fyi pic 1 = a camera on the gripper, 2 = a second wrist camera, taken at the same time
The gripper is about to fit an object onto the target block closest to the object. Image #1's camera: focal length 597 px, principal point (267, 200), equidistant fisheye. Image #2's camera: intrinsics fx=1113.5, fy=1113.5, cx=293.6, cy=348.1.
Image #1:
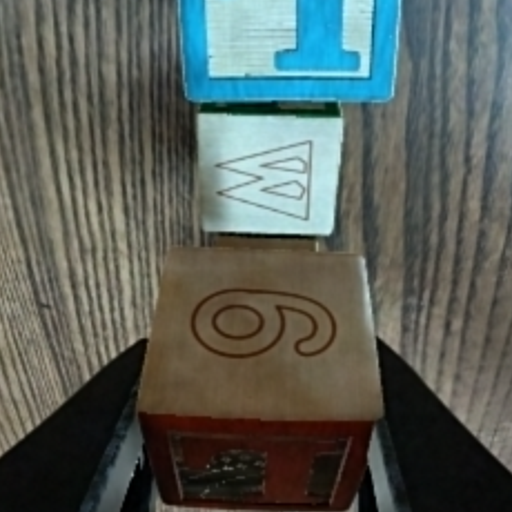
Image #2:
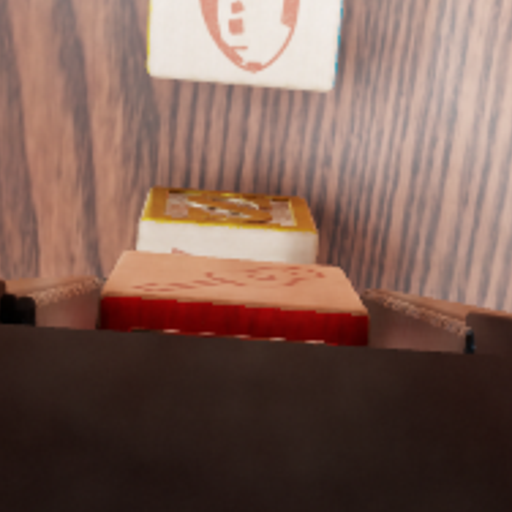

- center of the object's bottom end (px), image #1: (263, 311)
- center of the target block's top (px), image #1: (268, 178)
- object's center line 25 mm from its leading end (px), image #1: (258, 444)
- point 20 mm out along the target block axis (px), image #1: (265, 236)
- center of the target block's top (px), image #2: (223, 312)
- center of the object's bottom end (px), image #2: (225, 364)
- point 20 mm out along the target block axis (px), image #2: (223, 351)
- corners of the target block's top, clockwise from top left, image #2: (137, 218), (320, 231), (304, 400), (130, 390)
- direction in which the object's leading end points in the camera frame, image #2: [-0.06, -0.24, 0.97]
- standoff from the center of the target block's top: 35.9 mm
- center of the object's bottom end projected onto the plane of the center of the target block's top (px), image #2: (224, 291)
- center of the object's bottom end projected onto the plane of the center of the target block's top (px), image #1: (268, 193)

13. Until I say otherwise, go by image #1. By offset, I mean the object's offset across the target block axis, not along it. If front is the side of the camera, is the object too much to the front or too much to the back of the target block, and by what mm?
Too much to the back, 3.7 mm.

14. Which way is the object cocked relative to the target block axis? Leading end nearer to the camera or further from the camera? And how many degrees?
nearer, 5°

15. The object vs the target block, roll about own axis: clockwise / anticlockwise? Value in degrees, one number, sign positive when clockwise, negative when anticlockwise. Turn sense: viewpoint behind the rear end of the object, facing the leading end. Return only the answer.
1
